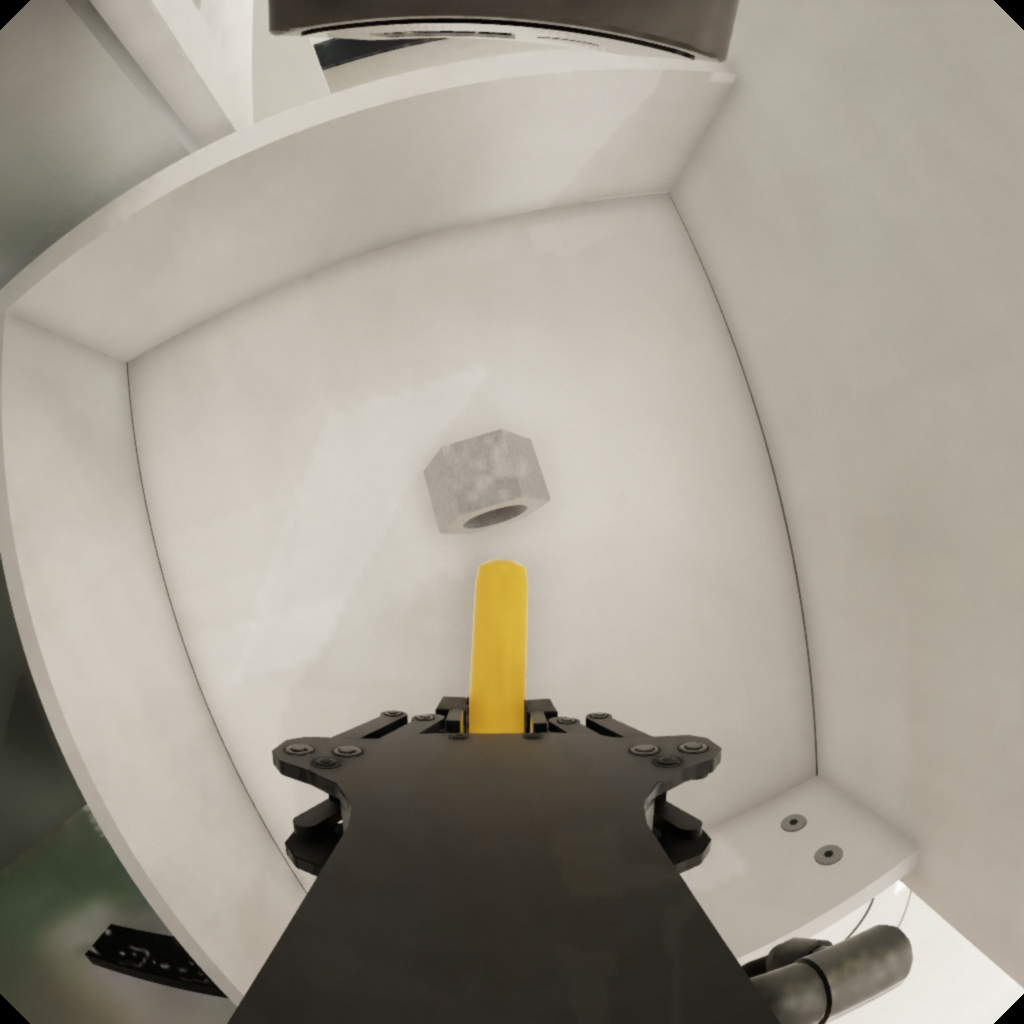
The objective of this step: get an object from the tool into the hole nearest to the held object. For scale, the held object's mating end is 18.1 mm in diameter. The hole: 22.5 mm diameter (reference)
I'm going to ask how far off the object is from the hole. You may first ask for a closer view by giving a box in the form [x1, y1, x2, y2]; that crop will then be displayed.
[280, 470, 630, 820]
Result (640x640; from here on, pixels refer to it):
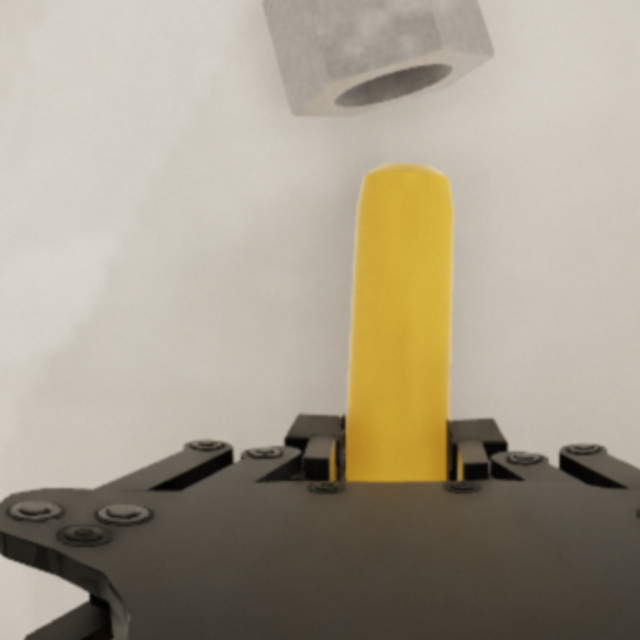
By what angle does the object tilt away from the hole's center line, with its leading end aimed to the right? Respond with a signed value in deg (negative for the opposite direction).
18.6
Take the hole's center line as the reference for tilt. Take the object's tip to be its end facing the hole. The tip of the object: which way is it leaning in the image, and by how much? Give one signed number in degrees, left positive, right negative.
-18.6°
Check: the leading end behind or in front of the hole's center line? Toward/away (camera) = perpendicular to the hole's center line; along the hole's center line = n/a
Behind
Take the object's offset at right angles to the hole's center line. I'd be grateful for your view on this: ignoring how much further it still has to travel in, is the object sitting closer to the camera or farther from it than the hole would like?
farther
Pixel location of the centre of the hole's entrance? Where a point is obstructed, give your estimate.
(393, 86)
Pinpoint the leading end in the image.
(406, 167)
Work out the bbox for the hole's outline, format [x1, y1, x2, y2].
[334, 63, 452, 107]
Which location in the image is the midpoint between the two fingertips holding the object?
(396, 453)
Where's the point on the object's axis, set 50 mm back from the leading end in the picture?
(397, 435)
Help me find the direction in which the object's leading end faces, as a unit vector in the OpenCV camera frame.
[0.03, -0.97, 0.24]
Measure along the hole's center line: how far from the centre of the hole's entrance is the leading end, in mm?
14.2 mm
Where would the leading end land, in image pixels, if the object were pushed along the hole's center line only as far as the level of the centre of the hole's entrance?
(385, 95)
